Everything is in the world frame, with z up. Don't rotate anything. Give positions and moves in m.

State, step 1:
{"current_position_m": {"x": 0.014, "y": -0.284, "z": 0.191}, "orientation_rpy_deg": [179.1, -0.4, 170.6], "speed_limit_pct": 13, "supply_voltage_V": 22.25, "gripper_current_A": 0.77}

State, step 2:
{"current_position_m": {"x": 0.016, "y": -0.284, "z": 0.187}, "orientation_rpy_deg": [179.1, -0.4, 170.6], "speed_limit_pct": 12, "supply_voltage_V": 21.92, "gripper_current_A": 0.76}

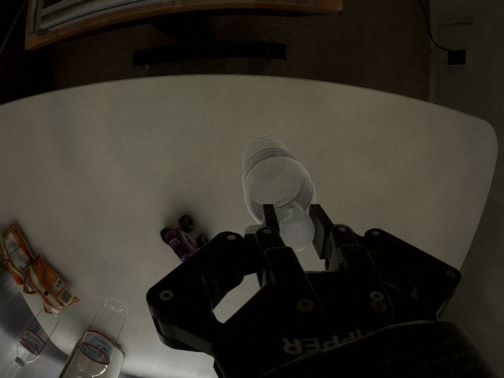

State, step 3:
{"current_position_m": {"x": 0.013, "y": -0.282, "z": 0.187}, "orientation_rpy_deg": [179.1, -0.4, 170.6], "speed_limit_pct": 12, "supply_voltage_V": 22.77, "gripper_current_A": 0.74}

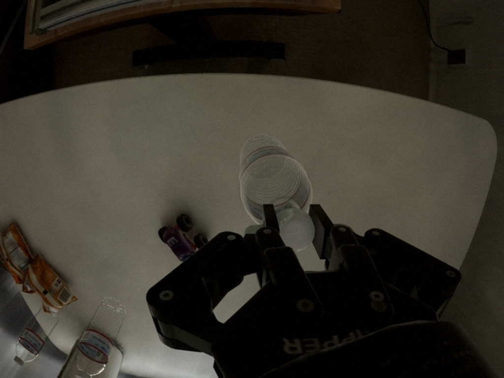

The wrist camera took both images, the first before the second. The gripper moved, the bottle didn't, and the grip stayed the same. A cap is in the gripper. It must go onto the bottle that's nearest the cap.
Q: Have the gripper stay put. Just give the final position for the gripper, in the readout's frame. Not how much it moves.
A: {"x": 0.013, "y": -0.282, "z": 0.187}
